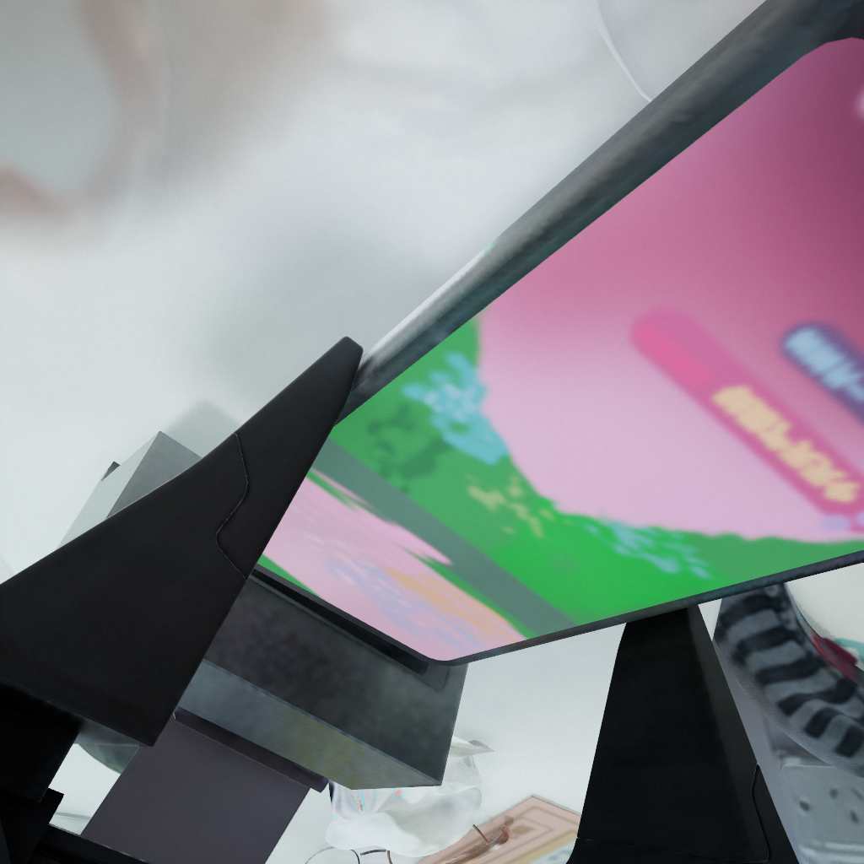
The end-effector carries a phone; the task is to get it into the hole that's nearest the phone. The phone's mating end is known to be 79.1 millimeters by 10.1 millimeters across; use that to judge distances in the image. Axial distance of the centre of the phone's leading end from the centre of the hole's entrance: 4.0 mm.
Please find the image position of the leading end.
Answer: (326, 589)

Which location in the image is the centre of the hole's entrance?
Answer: (318, 591)

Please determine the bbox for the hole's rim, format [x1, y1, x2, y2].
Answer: [176, 492, 434, 677]

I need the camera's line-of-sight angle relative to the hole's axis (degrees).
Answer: 35

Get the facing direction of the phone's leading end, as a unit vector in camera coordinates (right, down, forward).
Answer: [-0.58, 0.38, 0.72]

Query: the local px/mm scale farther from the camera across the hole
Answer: 3.2

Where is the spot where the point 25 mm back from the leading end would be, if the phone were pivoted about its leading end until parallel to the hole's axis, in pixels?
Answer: (385, 567)

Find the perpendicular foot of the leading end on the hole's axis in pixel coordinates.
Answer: (327, 587)

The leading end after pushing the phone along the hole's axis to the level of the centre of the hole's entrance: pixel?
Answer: (317, 592)

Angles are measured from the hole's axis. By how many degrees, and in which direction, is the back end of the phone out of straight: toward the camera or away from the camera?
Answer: 4°, toward the camera

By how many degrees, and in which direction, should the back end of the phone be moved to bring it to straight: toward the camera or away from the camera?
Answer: 4°, away from the camera

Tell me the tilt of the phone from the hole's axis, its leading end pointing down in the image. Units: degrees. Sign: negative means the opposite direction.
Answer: +3
